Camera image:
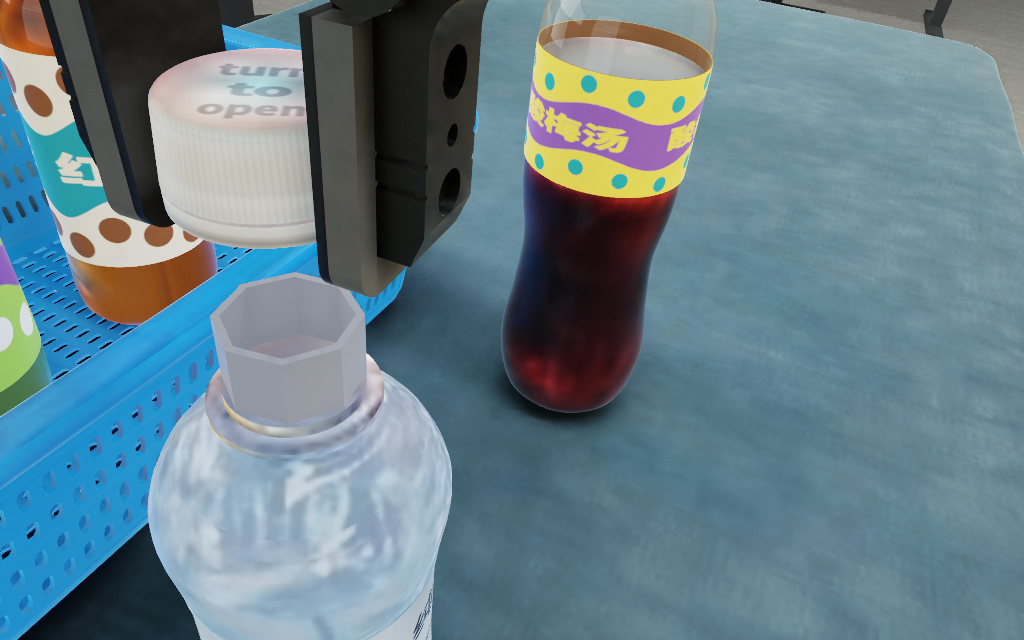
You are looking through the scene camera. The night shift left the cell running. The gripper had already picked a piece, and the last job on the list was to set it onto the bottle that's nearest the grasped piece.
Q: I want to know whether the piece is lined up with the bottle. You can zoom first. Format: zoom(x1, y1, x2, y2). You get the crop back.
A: zoom(0, 0, 450, 450)
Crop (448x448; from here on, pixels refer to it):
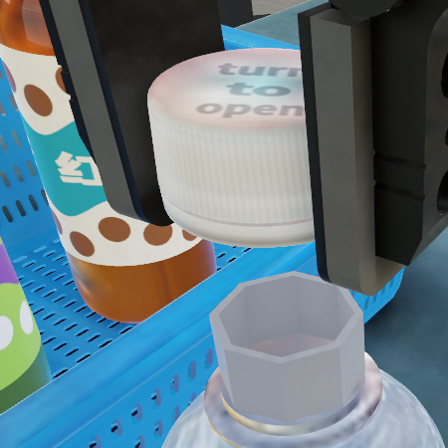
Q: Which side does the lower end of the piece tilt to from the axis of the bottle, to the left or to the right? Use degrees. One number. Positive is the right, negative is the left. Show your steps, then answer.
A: Lower end at (276, 192)
10 mm back along its center line: (267, 129)
If it were straight, that would be at (269, 129)
The difference has a component of 1.6 px to the left
At about 7.4 px/mm, that's 1.6 / 7.4 = 0.2 mm
Its tail end leans asin(0.2 / 10) = 1° that way, so its lower end points to the right
Final answer: +1
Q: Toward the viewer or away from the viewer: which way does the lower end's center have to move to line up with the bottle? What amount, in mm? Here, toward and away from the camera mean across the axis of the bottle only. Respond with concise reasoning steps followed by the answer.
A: Lower end at (276, 192), bottle at (287, 313)
Gap along the axis ≈ 25.2 mm
Pushed straight on, it lands at (290, 323)
Its miss has a component of 9.7 px toward the viewer
Scale that way ≈ 3.59 px/mm
Offset = 9.7 / 3.59 = 2.7 mm
Final answer: Away, 2.7 mm
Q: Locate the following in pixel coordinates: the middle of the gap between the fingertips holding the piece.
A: (273, 190)
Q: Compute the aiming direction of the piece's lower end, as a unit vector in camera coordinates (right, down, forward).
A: [-0.08, 0.78, 0.62]
